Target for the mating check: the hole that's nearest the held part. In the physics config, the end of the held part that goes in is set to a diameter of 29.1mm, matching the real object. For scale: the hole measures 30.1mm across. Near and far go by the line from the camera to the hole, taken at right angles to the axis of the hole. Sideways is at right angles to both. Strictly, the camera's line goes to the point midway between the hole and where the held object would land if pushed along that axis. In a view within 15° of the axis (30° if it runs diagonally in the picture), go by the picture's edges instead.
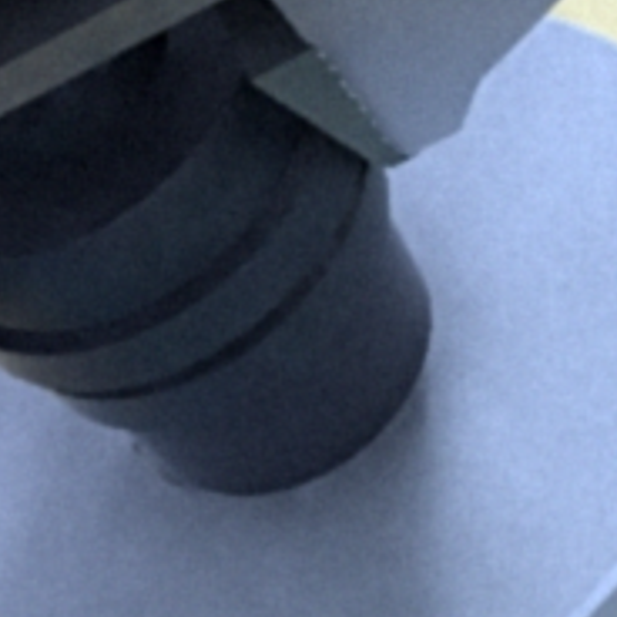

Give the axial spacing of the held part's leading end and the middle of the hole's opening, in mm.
3
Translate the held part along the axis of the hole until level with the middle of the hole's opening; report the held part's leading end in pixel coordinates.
[294, 372]
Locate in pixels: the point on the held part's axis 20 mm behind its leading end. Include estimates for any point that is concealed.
[171, 217]
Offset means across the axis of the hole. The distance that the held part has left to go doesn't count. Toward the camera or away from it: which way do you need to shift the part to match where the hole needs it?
Away
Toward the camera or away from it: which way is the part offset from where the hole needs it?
Toward
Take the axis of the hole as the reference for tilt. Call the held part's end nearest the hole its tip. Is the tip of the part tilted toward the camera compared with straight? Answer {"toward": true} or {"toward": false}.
{"toward": false}
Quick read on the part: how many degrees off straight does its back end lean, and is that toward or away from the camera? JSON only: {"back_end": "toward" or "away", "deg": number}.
{"back_end": "toward", "deg": 3}
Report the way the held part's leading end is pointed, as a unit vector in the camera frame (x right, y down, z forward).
[0.43, 0.43, 0.79]
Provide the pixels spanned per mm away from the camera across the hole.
7.8
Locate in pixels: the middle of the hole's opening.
[267, 352]
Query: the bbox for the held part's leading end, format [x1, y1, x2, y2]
[136, 216, 432, 497]
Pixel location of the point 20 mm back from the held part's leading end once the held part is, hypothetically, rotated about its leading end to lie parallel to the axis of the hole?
[169, 205]
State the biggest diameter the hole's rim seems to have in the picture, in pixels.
334
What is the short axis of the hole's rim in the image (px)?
234
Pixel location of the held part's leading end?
[278, 351]
